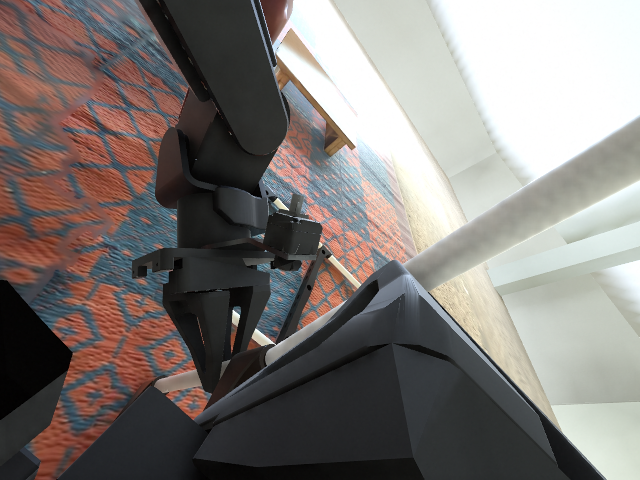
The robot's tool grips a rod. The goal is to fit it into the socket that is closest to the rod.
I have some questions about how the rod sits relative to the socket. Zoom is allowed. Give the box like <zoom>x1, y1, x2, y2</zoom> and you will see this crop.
<zoom>210, 320, 310, 420</zoom>
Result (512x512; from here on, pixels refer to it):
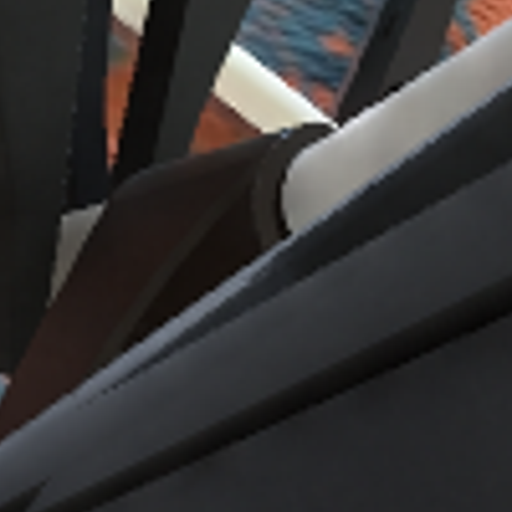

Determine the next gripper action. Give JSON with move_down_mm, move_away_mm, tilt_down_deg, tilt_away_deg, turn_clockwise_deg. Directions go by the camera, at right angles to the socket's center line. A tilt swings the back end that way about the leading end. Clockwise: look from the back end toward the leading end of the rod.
{"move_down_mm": 0.2, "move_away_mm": 0.1, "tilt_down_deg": 9, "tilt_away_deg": 7, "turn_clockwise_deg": 0}

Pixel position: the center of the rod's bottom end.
[332, 200]

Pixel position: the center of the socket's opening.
[319, 205]

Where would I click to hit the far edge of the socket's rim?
[361, 195]

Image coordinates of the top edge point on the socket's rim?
[311, 146]

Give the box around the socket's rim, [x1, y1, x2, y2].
[273, 145, 362, 267]

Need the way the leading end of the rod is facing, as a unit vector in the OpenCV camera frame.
[-0.61, 0.56, 0.56]

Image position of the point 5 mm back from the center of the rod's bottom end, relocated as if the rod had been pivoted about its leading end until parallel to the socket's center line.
[358, 194]

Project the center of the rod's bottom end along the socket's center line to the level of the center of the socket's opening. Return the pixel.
[318, 204]
